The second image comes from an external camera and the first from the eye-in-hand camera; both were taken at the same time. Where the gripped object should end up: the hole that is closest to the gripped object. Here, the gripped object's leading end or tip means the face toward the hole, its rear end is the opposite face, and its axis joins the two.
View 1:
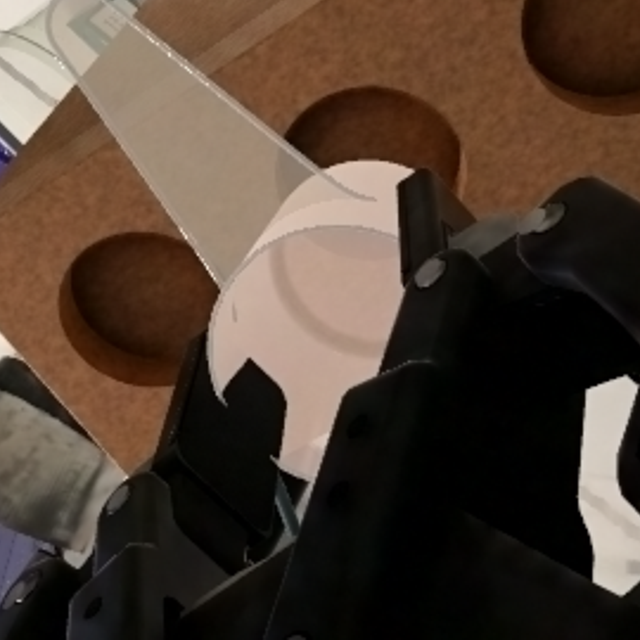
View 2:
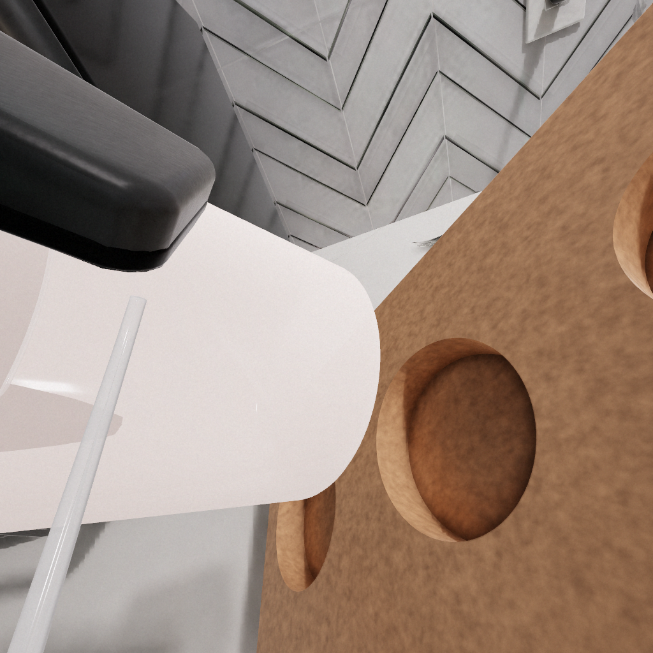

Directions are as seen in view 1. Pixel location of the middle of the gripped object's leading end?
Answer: (372, 256)
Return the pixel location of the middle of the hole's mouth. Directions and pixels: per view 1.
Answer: (370, 175)
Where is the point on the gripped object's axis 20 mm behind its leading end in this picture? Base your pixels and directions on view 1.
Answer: (362, 294)
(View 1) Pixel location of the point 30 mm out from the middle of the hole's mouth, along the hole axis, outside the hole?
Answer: (372, 233)
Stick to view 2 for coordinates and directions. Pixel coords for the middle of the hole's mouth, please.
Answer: (435, 426)
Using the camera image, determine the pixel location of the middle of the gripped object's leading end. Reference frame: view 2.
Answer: (311, 374)
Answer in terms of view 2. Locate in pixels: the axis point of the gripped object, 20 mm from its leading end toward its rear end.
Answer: (210, 355)
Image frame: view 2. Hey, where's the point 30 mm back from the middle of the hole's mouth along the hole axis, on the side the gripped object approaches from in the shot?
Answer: (332, 393)
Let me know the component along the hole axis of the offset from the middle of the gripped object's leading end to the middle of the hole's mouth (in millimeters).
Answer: 36.0
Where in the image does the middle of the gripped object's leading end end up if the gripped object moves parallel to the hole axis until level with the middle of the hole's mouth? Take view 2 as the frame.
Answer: (437, 417)
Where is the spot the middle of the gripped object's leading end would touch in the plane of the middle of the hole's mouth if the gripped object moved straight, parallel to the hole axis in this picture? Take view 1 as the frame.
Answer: (369, 184)
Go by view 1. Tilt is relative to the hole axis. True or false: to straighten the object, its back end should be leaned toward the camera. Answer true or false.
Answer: false
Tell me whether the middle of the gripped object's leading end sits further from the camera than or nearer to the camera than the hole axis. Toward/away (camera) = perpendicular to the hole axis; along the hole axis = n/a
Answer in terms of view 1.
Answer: Further
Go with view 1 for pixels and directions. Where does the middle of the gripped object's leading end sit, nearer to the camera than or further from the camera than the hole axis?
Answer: Further
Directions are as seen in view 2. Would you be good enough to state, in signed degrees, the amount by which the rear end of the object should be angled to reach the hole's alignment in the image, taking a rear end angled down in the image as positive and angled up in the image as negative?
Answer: -7°
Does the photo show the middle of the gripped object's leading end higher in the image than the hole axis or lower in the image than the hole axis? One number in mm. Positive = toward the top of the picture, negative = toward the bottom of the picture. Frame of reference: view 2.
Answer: 2.2
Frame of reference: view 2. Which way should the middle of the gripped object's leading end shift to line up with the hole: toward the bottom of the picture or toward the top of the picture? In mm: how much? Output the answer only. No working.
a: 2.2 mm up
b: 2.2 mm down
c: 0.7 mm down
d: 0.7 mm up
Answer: b
